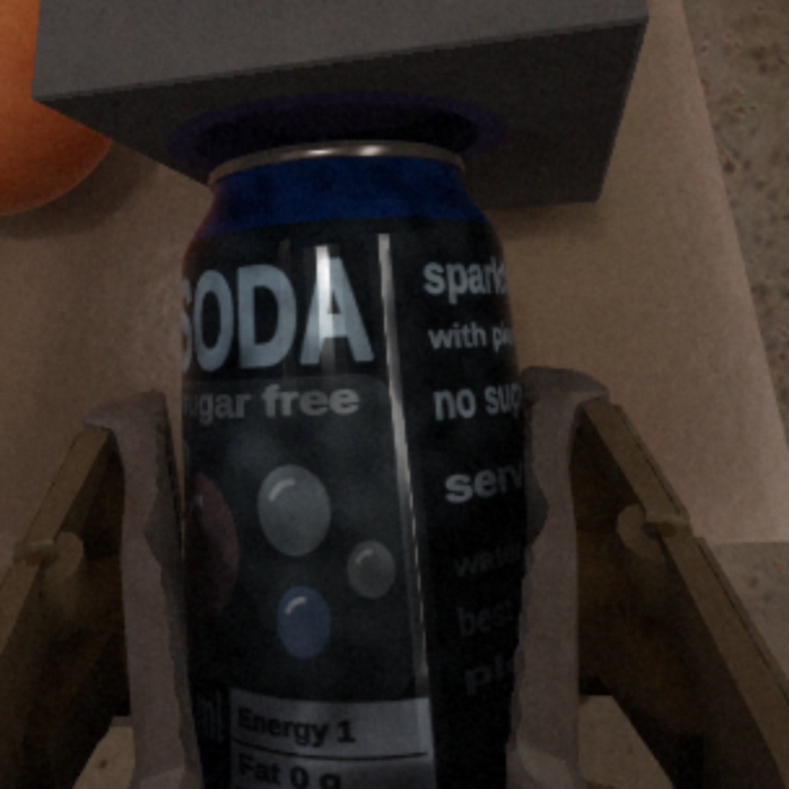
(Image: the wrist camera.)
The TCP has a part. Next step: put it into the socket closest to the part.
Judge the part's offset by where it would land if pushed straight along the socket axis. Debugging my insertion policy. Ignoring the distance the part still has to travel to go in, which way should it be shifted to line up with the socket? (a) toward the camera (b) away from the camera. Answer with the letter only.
a
